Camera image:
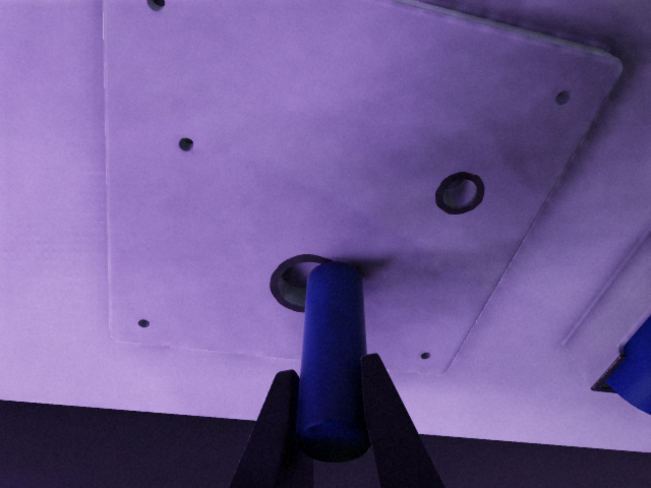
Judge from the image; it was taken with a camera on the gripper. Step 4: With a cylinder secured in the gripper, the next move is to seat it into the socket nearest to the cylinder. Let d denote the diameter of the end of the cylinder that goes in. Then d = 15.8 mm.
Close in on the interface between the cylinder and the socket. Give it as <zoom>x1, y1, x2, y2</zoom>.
<zoom>190, 158, 520, 488</zoom>
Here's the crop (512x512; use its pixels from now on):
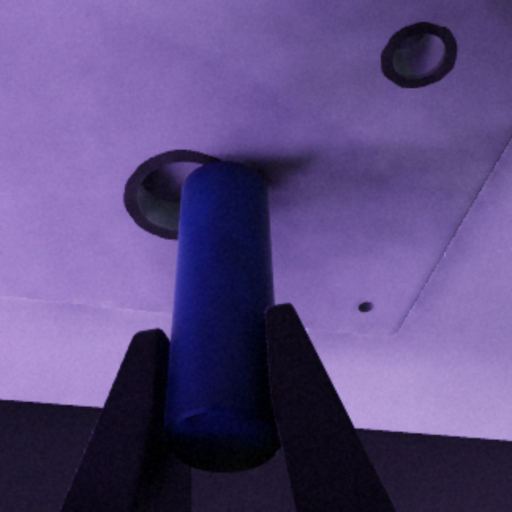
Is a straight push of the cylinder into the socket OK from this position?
Not yet. Tilt the cylinder's rear end 5° right, pivoting on its leading end. Shift the cylinder 8 mm left and 2 mm away from the camera. Then slide it straight in.
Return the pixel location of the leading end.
(225, 192)
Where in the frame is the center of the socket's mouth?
(183, 197)
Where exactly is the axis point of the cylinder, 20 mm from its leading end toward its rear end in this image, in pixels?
(223, 274)
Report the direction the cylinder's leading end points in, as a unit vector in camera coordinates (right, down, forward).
[0.03, -0.61, 0.79]
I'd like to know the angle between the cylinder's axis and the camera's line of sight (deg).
42
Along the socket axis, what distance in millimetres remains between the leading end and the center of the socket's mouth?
2 mm
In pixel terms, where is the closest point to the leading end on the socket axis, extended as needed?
(183, 204)
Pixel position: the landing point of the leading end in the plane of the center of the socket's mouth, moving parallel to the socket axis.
(224, 185)
